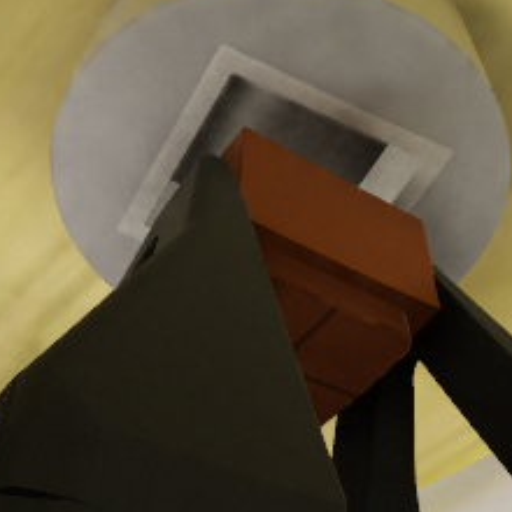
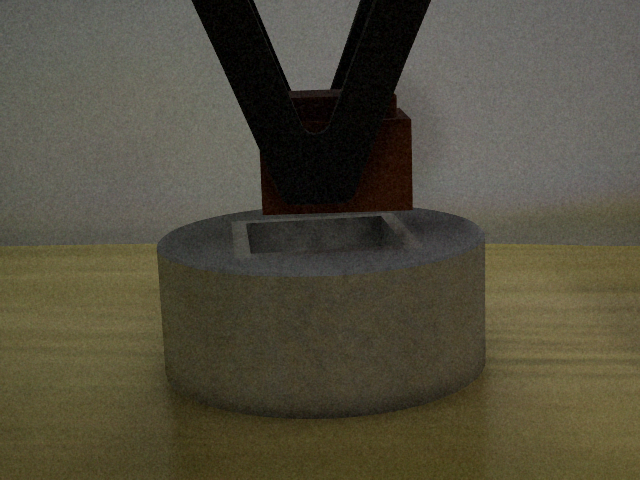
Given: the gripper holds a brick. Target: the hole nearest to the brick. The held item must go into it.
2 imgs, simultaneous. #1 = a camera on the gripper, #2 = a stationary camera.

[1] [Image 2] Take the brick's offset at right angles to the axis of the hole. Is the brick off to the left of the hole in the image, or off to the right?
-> It's off to the right.
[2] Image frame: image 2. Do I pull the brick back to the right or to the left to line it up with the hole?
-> left
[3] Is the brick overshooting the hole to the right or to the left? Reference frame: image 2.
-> right
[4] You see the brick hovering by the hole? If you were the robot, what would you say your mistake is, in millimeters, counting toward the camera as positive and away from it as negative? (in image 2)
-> -2.2 mm
